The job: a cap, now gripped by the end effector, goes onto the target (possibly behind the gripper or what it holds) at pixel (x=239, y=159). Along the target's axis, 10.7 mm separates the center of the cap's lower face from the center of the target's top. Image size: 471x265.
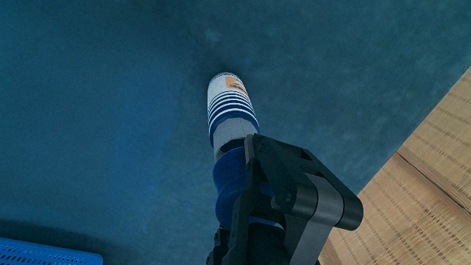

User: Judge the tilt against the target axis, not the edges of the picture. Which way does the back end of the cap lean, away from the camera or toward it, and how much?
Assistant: Away from the camera, 3.3 degrees.
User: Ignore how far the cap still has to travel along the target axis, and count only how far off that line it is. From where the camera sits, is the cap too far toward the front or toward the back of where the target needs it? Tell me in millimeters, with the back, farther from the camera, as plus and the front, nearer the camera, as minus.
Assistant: +4.9 mm
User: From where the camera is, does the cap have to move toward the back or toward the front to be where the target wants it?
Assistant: front
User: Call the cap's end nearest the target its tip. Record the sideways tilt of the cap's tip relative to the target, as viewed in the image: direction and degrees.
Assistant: Left, 3.7°
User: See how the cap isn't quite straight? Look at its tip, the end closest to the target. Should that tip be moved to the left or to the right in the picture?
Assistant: Right
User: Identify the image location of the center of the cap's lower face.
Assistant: x=243, y=172
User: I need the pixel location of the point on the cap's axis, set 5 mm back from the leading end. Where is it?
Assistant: x=244, y=176
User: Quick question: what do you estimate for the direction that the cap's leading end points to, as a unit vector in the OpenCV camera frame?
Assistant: [-0.17, -0.51, 0.85]
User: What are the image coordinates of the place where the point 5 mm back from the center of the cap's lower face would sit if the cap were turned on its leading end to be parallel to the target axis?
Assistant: x=243, y=176
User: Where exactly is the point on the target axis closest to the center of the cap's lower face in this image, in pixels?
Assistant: x=241, y=167
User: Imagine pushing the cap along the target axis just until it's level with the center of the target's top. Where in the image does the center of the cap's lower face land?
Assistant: x=241, y=163
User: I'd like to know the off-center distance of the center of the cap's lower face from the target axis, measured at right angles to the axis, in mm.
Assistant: 5.0 mm
